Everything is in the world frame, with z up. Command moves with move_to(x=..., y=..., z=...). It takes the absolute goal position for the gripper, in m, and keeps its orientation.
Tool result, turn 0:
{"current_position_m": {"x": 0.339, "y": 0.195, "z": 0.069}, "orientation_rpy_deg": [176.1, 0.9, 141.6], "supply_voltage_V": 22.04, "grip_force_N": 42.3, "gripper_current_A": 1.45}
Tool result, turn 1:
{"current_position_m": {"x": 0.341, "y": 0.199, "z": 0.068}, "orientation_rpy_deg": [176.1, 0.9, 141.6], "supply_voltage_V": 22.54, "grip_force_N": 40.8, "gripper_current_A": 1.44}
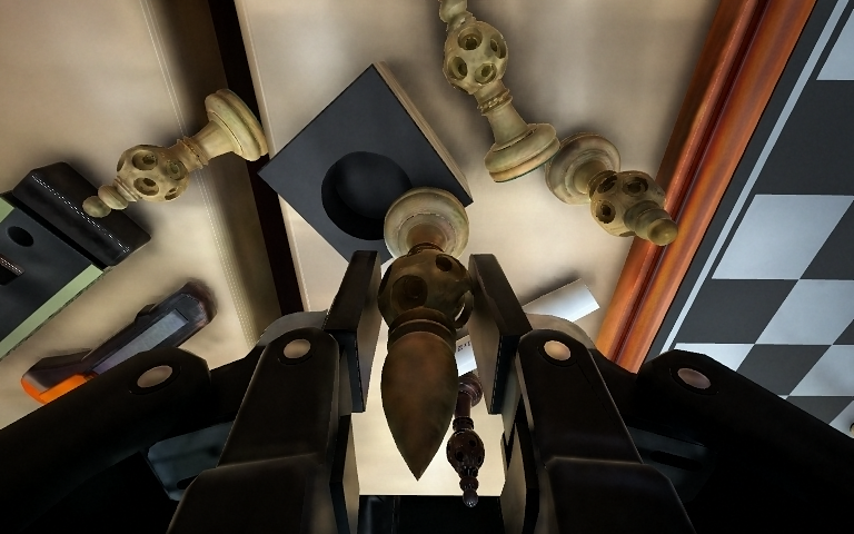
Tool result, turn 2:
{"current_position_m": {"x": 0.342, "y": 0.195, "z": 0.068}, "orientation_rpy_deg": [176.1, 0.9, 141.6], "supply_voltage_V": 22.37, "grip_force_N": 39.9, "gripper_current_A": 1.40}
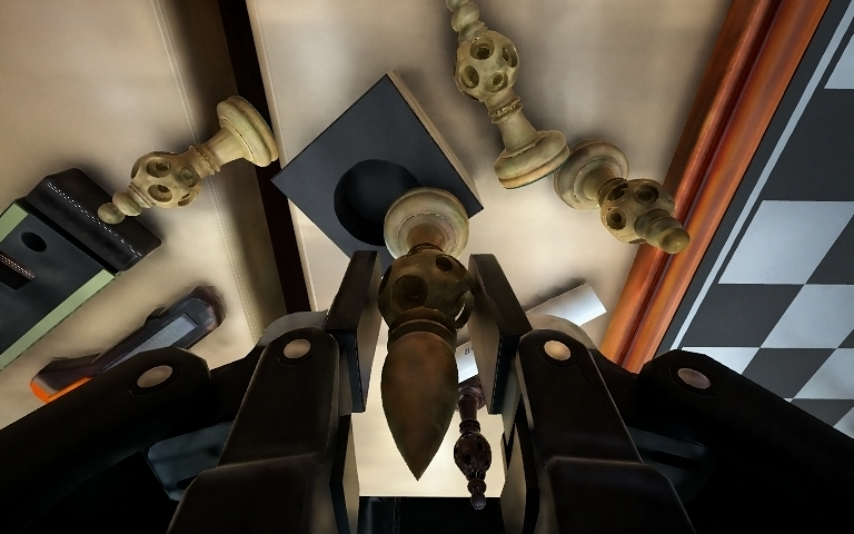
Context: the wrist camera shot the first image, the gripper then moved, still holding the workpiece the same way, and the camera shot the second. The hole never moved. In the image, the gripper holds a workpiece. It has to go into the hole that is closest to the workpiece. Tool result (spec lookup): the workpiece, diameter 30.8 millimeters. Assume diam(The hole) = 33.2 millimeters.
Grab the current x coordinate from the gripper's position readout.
0.342 m
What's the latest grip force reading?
39.9 N
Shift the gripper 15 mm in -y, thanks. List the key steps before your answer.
Now at {"x": 0.342, "y": 0.195, "z": 0.068}
Move by {"x": 0.000, "y": -0.015, "z": 0.000}
x: 0.342 + 0.000 = 0.342
y: 0.195 - 0.015 = 0.180
z: 0.068 + 0.000 = 0.068
=> move_to(x=0.342, y=0.180, z=0.068)
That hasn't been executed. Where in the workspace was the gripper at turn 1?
{"x": 0.341, "y": 0.199, "z": 0.068}
